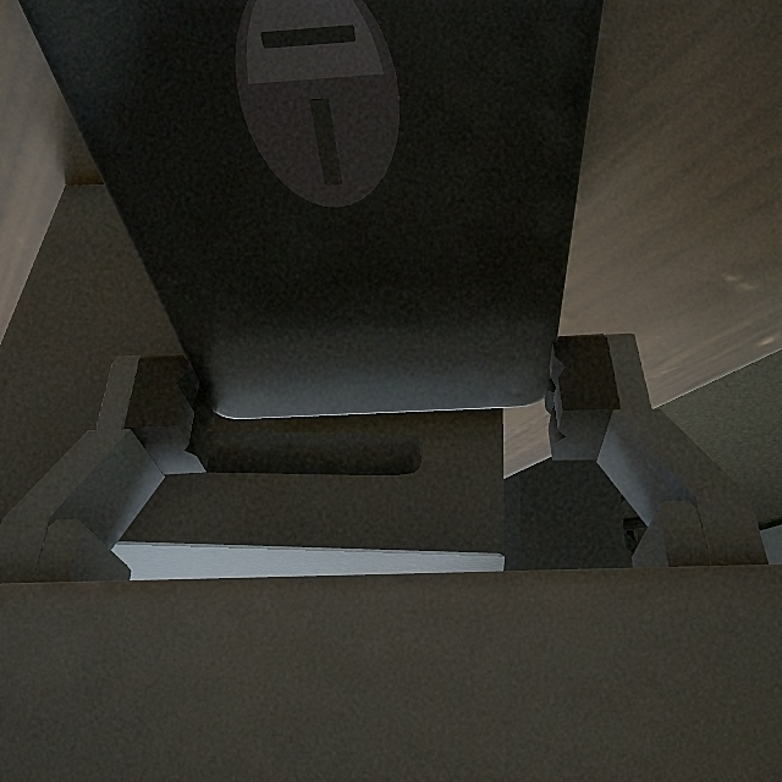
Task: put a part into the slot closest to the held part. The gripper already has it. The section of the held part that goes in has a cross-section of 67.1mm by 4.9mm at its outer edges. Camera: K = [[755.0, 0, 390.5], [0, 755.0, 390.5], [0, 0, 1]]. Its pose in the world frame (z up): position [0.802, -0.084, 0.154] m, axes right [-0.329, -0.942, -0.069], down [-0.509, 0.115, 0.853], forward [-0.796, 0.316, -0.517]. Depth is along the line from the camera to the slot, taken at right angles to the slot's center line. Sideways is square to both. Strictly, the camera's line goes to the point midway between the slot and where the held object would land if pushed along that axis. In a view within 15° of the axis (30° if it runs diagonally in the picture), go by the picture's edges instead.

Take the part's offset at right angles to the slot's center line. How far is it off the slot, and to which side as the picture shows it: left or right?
27 mm to the right
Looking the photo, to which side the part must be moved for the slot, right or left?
Left
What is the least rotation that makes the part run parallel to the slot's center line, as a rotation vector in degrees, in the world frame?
[-1, -5, 0]
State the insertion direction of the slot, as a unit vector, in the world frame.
[-0.97, 0.23, 0.00]
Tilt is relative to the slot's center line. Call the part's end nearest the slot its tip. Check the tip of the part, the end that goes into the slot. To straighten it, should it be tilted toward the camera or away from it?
Away from it
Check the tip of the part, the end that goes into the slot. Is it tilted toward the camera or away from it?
Toward the camera
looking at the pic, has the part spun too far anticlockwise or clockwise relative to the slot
anticlockwise
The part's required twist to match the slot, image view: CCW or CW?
CW
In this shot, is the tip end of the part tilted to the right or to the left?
It's tilted to the left.
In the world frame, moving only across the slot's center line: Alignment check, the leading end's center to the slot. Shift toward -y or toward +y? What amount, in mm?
+y, 27 mm
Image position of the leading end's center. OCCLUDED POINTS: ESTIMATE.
(379, 408)
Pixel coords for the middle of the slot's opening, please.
(254, 452)
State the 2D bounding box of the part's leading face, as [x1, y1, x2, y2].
[225, 392, 538, 423]
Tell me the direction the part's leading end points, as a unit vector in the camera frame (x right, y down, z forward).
[0.09, 0.60, 0.80]
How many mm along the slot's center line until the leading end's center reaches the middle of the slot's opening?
12 mm
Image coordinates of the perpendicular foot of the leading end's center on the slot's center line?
(239, 425)
